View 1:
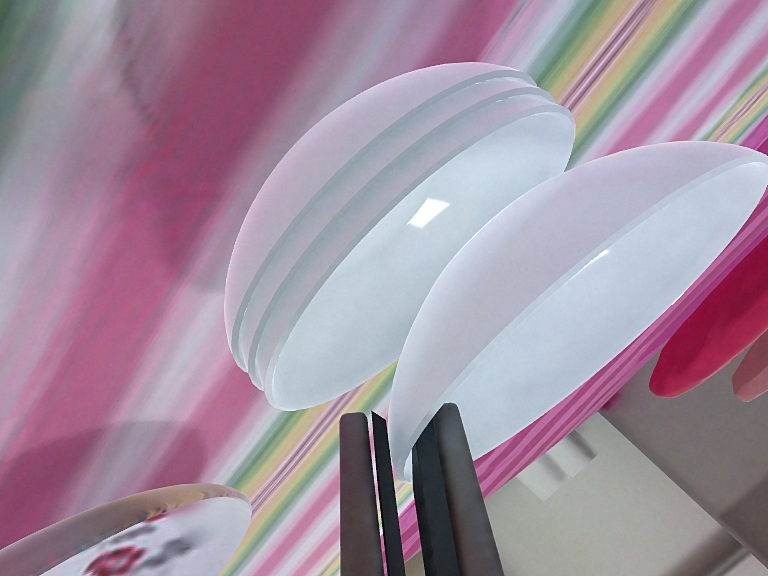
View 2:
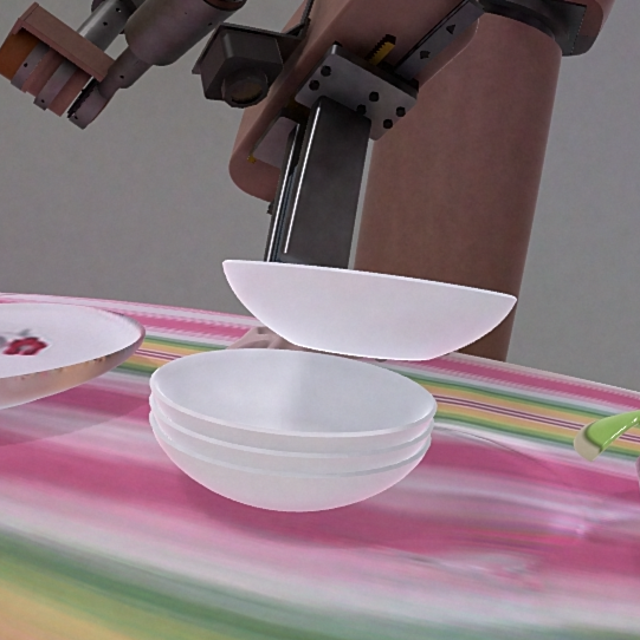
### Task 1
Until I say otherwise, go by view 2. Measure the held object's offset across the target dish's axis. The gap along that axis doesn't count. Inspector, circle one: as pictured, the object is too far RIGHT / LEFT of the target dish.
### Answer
Right

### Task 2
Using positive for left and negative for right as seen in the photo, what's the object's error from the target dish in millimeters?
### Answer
-17 mm

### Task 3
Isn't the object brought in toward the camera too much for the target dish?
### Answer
No

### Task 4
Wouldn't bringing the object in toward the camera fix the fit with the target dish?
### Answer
Yes

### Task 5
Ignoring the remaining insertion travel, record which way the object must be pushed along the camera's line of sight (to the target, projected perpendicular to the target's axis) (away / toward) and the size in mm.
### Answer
Toward, 2 mm

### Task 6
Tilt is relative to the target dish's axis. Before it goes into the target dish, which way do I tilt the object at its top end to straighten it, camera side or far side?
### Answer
Camera side
